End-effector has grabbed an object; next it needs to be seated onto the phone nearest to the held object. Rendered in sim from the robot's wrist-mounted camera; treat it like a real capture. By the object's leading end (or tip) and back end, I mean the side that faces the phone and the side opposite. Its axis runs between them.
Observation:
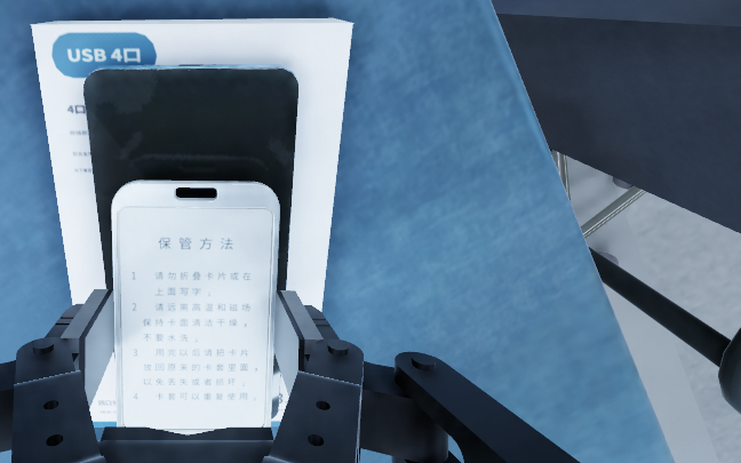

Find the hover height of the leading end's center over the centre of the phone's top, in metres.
0.0191 m
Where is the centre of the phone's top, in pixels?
[195, 275]
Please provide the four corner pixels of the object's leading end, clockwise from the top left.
[112, 179], [279, 181], [269, 429], [118, 429]
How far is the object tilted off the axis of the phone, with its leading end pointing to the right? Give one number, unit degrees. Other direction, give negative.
0
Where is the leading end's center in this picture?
[195, 311]
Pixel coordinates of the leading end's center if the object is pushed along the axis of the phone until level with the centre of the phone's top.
[197, 277]
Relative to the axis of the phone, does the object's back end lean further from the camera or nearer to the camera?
Nearer
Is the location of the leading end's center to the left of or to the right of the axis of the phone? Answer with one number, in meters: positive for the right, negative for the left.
0.0005
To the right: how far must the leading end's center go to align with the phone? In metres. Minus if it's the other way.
-0.0005
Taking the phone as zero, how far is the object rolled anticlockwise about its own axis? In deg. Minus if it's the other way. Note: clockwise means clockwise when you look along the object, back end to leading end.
-1
